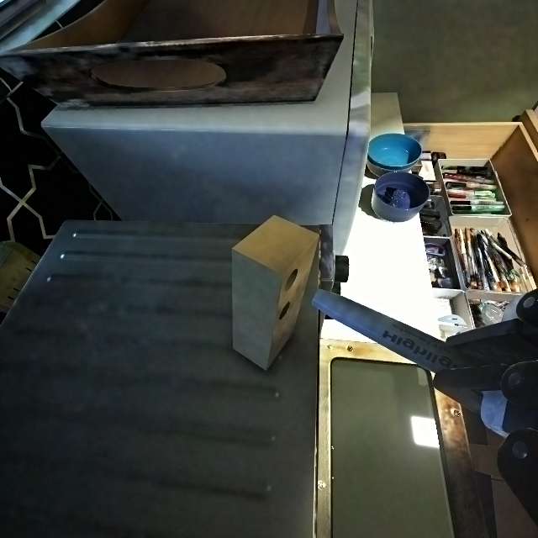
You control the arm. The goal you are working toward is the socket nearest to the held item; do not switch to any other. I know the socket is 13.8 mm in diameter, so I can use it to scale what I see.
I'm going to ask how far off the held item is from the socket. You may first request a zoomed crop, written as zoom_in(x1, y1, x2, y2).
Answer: zoom_in(240, 220, 400, 380)
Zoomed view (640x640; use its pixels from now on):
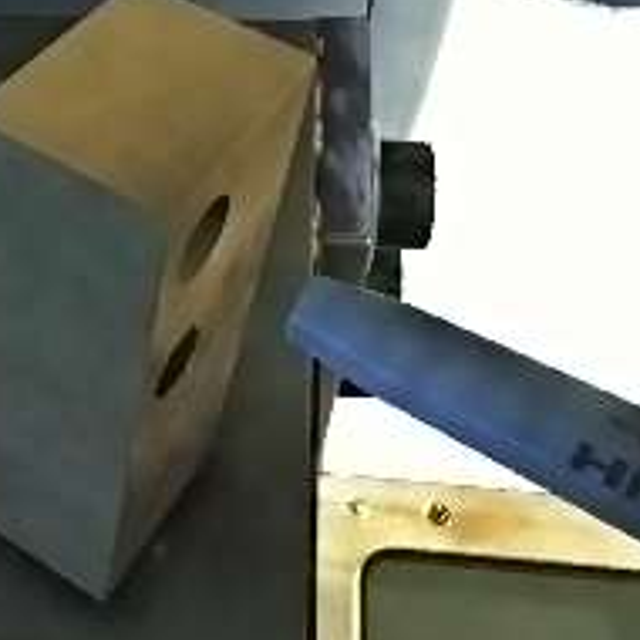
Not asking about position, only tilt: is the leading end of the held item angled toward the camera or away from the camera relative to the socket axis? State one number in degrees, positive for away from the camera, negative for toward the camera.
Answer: 2
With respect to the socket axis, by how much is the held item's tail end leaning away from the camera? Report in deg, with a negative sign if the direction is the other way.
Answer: -2
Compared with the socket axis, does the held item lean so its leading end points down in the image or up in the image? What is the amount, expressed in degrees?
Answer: Down, 2 deg
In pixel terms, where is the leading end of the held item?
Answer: (301, 305)
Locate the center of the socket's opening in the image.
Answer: (203, 240)
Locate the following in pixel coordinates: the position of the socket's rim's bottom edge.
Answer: (179, 286)
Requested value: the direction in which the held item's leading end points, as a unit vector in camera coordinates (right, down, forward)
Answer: [-0.83, -0.41, 0.37]
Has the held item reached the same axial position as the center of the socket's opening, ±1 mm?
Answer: No
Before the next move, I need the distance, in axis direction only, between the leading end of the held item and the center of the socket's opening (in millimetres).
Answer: 16 mm
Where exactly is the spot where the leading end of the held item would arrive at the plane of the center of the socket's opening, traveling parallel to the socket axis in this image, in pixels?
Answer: (198, 251)
